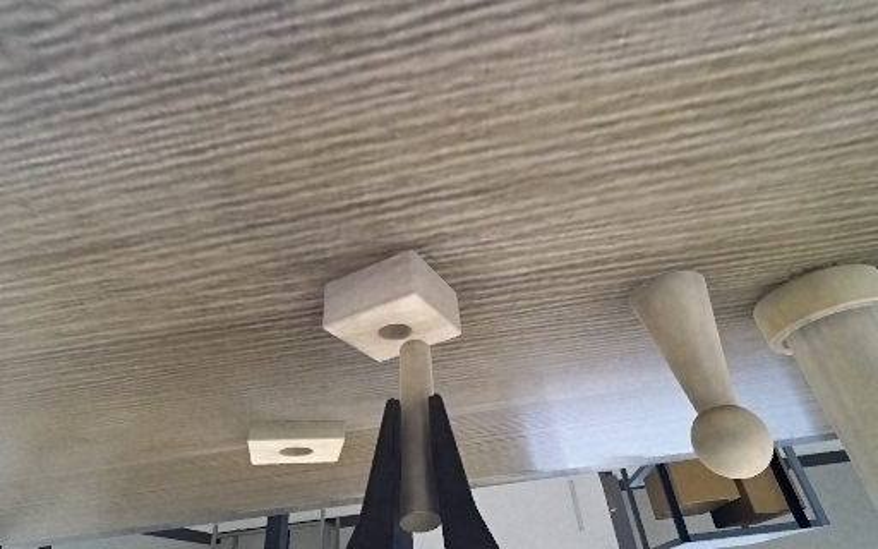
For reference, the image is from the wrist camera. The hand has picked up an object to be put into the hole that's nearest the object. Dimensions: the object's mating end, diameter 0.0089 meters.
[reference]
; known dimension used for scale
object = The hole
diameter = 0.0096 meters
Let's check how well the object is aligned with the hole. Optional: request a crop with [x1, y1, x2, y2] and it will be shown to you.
[310, 280, 500, 470]
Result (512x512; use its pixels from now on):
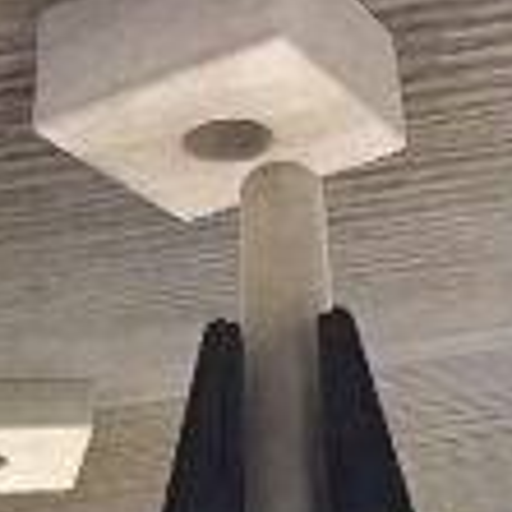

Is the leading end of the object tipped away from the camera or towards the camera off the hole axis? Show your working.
If it were straight, the object would be seen about 64° from end-on
It's seen about 46° from end-on
Its rear end leans 64 - 46 = 18° towards the camera, so its leading end points away from the camera
So: away
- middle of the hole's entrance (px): [228, 143]
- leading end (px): [281, 187]
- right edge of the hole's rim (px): [274, 140]
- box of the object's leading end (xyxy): [239, 157, 322, 216]
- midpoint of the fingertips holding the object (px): [289, 351]
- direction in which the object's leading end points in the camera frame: [-0.07, -0.60, 0.79]
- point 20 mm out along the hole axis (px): [237, 323]
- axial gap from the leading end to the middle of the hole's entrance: 5.4 mm
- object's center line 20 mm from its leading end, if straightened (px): [294, 374]
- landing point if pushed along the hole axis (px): [277, 142]
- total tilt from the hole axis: 18°
